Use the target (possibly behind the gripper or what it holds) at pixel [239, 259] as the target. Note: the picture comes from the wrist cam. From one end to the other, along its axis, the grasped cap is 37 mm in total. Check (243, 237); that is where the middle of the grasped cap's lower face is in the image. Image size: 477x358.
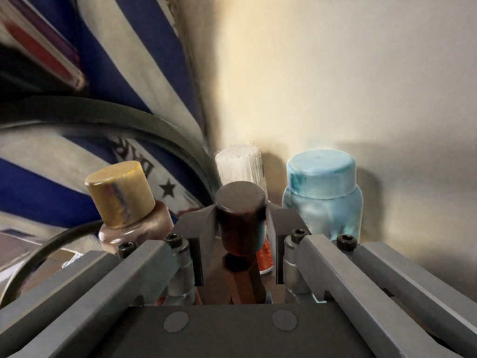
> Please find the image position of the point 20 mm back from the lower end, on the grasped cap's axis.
(241, 215)
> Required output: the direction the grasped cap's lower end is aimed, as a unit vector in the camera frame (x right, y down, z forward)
[0.07, 0.82, 0.56]
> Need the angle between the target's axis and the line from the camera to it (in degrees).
46
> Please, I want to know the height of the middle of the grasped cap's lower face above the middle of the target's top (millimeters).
10
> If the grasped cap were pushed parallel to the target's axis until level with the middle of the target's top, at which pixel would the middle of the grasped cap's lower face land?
(245, 249)
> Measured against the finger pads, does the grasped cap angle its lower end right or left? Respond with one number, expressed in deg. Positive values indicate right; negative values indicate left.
1
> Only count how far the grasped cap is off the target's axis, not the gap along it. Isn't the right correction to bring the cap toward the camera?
Yes
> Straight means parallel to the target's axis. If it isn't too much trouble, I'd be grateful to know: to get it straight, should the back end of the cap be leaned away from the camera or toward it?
Away
